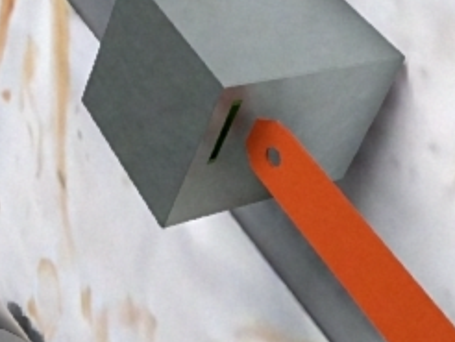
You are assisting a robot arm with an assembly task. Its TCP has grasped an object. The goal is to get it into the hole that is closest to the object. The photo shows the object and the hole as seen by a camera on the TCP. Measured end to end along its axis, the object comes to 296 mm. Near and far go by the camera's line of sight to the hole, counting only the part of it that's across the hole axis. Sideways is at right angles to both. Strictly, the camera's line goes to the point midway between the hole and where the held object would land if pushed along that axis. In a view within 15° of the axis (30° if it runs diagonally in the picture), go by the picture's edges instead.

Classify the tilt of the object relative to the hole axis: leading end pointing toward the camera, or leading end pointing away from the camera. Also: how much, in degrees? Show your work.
If it were straight, the object would be seen about 60° from end-on
It's seen about 65° from end-on
Its back end leans 65 - 60 = 5° away from the camera, so its leading end points toward the camera
So: toward, 5°
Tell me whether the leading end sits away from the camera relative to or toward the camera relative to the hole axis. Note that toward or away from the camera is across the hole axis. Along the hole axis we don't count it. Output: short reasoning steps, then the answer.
Leading end at (252, 129), hole at (224, 132)
Gap along the axis ≈ 1.6 mm
Pushed straight in, it lands at (247, 123)
Its miss has a component of 8.7 px away from the camera
Scale that way ≈ 2.73 px/mm
Offset = 8.7 / 2.73 = 3.2 mm
So: away
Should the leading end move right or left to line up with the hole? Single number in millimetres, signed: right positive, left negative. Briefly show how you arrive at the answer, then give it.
Leading end at (252, 129), hole at (224, 132)
Gap along the axis ≈ 1.6 mm
Pushed straight in, it lands at (247, 123)
Its miss has a component of 23.8 px right
Scale that way ≈ 5.31 px/mm
Offset = 23.8 / 5.31 = 4.5 mm
So: -4.5
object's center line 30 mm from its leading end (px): (356, 258)
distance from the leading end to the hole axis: 5.5 mm
